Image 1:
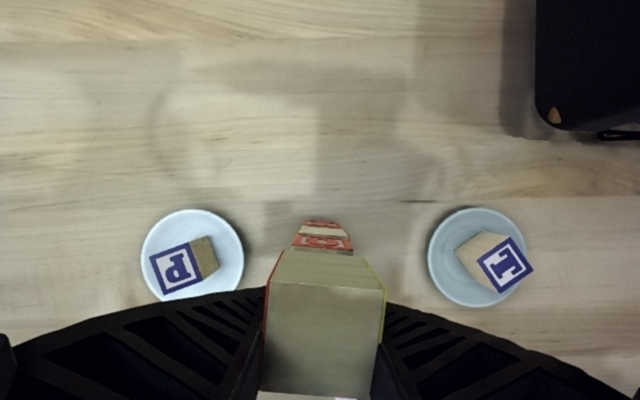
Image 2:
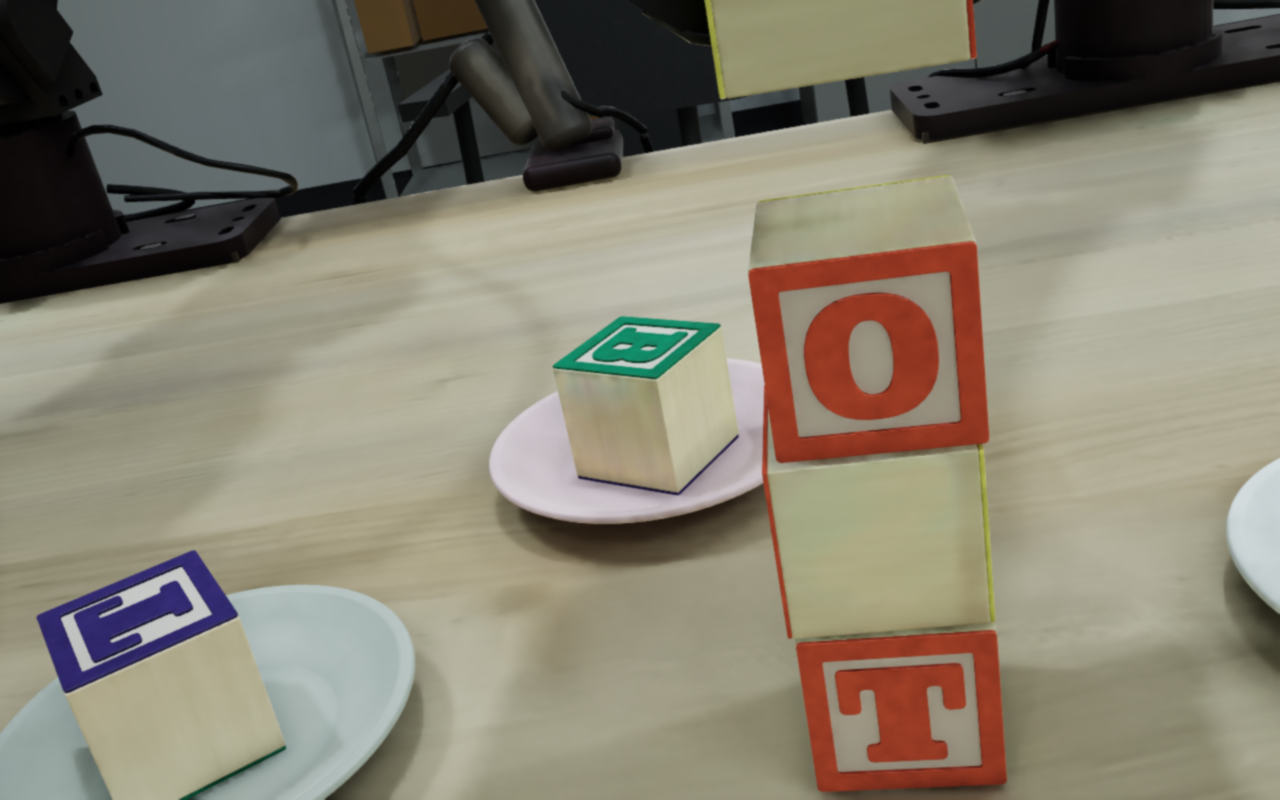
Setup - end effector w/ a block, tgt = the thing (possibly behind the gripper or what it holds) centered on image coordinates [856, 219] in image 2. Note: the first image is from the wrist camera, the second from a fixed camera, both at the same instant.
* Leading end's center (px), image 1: (319, 291)
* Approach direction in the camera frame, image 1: [-0.01, -0.01, 1.00]
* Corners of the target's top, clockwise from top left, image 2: (755, 200), (953, 173), (978, 241), (746, 271)
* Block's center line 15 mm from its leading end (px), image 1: (320, 312)
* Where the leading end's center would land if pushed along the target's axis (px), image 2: (861, 225)

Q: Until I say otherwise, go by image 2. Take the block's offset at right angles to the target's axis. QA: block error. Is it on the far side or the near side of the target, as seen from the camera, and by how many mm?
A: Near side, 3.1 mm

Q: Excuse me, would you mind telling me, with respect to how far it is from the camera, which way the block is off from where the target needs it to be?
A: Too near the camera
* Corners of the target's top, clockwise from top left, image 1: (291, 243), (354, 249), (347, 314), (285, 308)
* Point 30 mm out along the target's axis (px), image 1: (321, 309)
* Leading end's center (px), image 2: (844, 61)
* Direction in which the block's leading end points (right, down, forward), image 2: [0.18, 0.91, 0.38]
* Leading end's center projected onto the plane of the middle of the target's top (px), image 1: (319, 272)
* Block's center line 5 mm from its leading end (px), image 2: (839, 21)
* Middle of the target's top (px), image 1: (319, 278)
